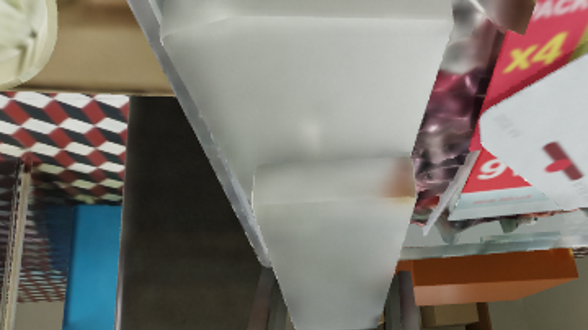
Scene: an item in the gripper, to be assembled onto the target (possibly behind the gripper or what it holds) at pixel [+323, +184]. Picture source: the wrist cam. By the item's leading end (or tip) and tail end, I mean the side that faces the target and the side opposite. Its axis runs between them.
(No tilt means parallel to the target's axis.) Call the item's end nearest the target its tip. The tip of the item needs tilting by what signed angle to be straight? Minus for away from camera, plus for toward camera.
+12°

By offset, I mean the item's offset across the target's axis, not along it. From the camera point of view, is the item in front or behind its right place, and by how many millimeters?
Behind, 30.1 mm

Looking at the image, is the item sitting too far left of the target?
No

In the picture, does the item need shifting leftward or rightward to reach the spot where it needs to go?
It needs shifting leftward.
